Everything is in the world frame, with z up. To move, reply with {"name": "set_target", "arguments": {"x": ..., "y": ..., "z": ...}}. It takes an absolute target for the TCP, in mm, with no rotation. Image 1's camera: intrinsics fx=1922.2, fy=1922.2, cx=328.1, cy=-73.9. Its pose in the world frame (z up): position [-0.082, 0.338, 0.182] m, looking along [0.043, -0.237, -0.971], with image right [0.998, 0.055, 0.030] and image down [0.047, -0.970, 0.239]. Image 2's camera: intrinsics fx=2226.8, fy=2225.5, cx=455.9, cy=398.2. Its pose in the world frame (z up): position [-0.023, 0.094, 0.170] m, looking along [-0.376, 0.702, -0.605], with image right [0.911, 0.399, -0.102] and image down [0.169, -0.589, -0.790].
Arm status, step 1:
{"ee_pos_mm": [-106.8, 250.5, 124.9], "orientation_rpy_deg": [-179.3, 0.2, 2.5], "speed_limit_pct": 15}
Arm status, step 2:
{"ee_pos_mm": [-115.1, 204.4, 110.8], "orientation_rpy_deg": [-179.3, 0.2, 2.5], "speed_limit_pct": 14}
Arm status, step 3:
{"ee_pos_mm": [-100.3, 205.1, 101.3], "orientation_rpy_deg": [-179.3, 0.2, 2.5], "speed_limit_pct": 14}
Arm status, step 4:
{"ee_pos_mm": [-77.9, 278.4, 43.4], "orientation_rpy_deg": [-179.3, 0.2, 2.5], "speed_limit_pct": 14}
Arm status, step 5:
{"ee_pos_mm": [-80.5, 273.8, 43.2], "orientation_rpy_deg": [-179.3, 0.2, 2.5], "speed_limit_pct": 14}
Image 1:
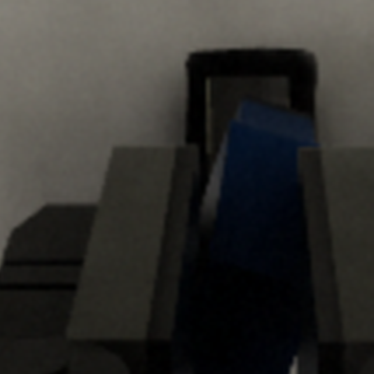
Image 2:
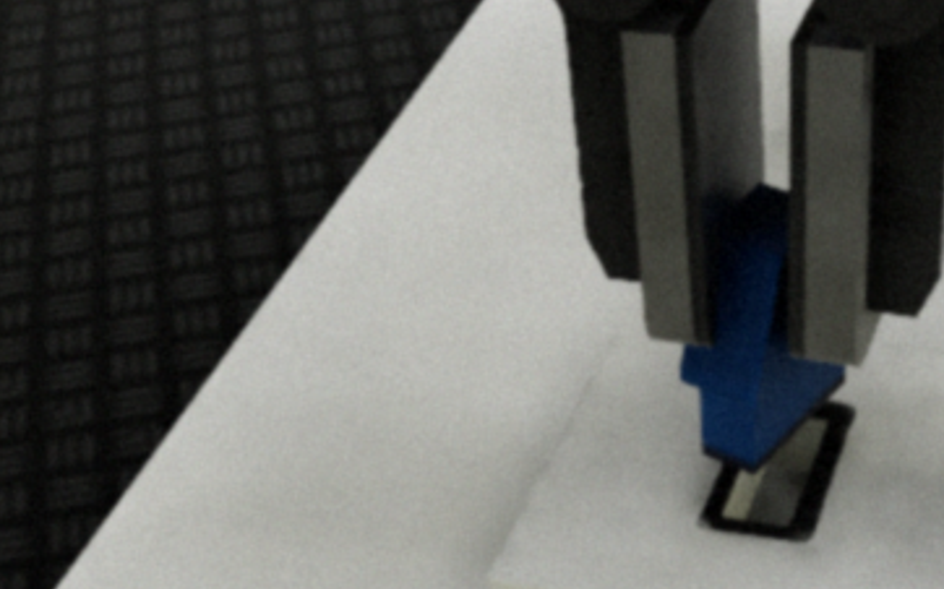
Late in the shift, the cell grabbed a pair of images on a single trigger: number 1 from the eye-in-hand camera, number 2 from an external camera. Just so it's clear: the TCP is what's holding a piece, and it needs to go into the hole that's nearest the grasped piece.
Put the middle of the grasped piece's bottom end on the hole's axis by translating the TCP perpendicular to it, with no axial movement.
{"name": "set_target", "arguments": {"x": -80.3, "y": 273.3, "z": 43.2}}

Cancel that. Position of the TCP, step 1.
[-106.8, 250.5, 124.9]

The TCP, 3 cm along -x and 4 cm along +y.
{"name": "set_target", "arguments": {"x": -110.5, "y": 313.8, "z": 43.2}}
